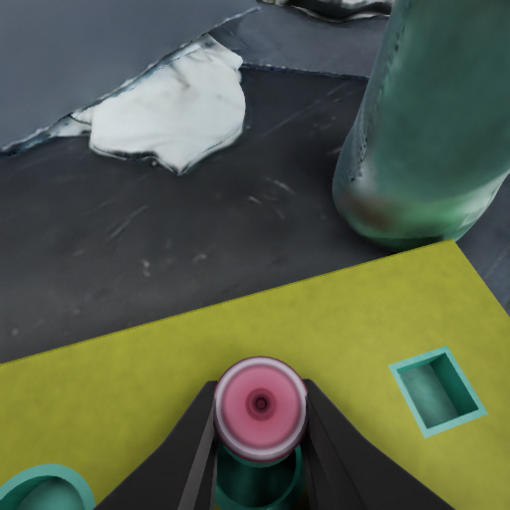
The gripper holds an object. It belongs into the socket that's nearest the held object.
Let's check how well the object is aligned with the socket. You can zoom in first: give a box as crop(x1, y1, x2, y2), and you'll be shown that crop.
crop(110, 220, 400, 510)
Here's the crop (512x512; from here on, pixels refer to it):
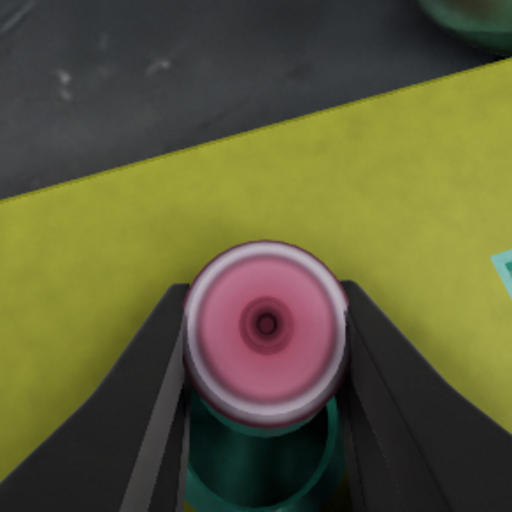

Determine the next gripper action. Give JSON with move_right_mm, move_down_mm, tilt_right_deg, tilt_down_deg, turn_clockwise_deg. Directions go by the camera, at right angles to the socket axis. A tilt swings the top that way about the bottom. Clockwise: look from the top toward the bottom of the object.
{"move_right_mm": -1.1, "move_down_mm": 9.4, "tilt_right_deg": 1, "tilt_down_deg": 1, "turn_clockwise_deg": 0}

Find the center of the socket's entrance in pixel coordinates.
[256, 413]

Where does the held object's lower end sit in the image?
[263, 349]

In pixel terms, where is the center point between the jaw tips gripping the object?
[263, 311]

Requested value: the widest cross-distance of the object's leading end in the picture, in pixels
164 px

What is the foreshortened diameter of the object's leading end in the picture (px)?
151 px

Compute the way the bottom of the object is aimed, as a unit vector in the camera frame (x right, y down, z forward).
[-0.01, 0.55, 0.84]

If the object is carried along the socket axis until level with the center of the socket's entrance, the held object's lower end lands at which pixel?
[263, 351]

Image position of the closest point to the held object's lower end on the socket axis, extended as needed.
[257, 412]
